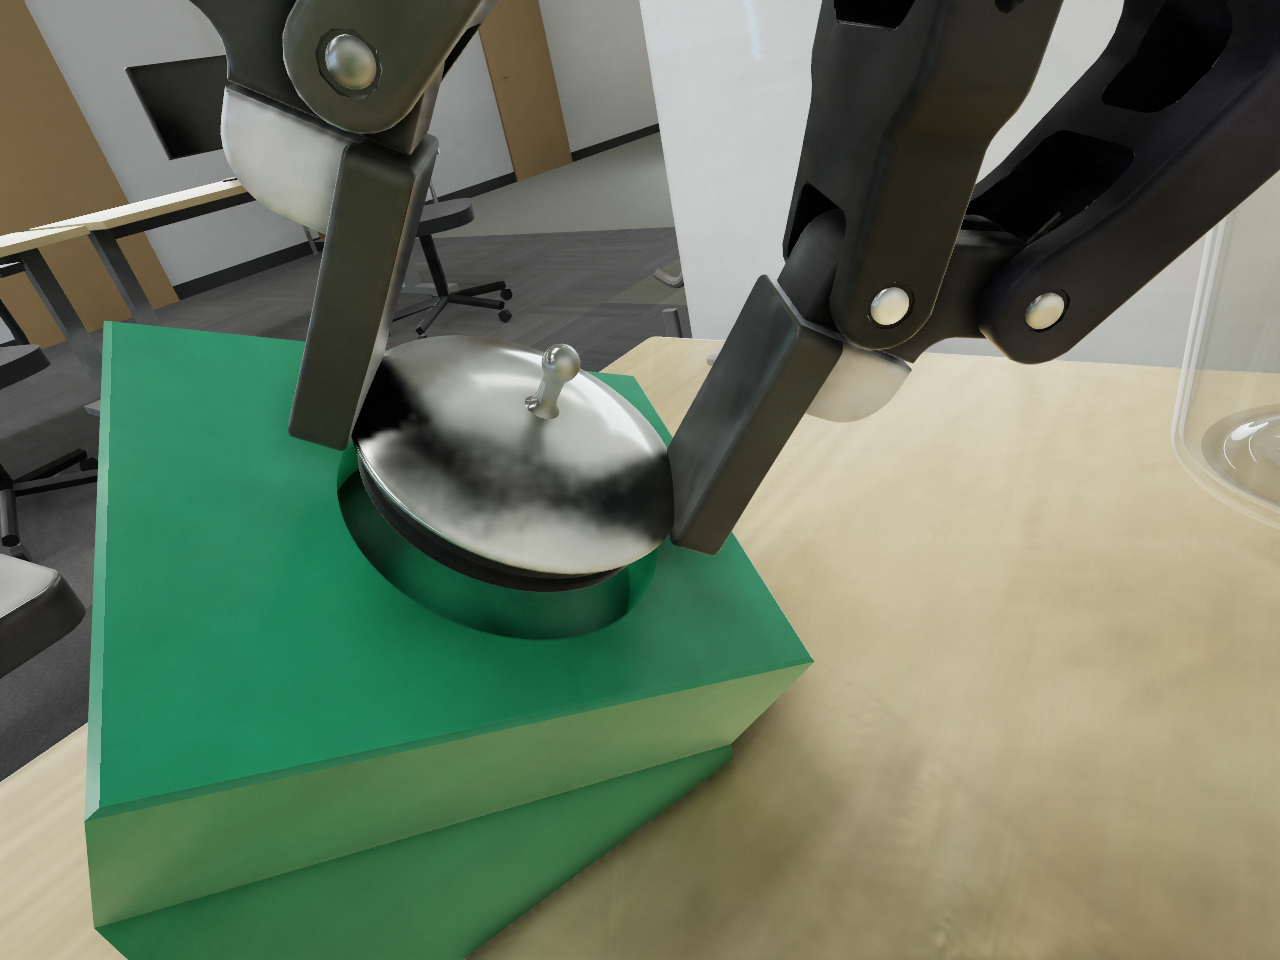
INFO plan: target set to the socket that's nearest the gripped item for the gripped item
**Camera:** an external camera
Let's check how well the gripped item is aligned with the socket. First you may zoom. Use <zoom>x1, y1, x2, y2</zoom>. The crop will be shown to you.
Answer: <zoom>140, 250, 720, 830</zoom>
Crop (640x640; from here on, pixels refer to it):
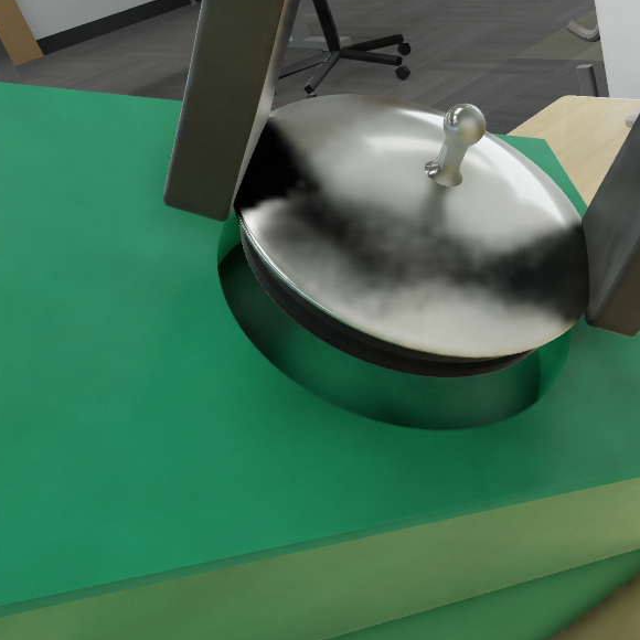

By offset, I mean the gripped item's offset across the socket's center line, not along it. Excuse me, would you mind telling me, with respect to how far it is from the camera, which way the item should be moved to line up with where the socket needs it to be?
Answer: Farther from the camera

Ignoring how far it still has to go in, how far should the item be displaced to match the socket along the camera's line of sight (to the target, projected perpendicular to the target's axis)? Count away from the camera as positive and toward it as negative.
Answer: +3.4 mm
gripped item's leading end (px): (411, 248)
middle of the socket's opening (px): (409, 277)
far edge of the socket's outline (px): (450, 184)
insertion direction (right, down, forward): [-0.42, 0.70, 0.58]

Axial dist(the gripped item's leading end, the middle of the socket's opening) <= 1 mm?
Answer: no
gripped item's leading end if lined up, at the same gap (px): (426, 238)
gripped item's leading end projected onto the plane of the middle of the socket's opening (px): (394, 287)
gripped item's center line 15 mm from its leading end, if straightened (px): (447, 167)
